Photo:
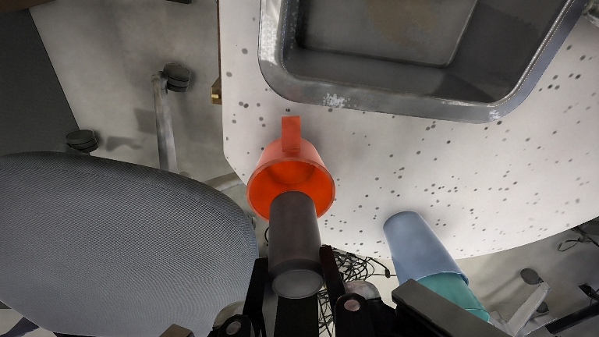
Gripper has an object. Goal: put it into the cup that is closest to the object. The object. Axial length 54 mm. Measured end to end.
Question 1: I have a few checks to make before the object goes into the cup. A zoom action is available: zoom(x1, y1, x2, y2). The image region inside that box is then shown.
zoom(220, 97, 460, 337)
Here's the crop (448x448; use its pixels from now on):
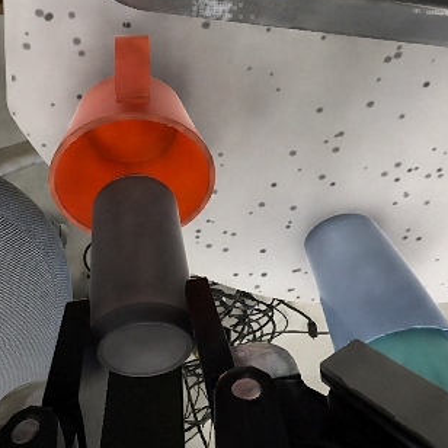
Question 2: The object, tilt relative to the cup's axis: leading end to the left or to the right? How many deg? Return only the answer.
left, 1°
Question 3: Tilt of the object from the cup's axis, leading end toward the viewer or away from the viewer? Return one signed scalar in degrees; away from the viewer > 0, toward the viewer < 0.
+1
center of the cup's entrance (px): (132, 184)
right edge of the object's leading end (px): (171, 198)
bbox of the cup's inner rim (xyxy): [54, 119, 209, 238]
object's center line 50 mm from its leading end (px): (144, 336)
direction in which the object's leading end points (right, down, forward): [-0.07, -0.56, 0.83]
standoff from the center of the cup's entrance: 8.3 mm
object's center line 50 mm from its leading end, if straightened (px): (139, 338)
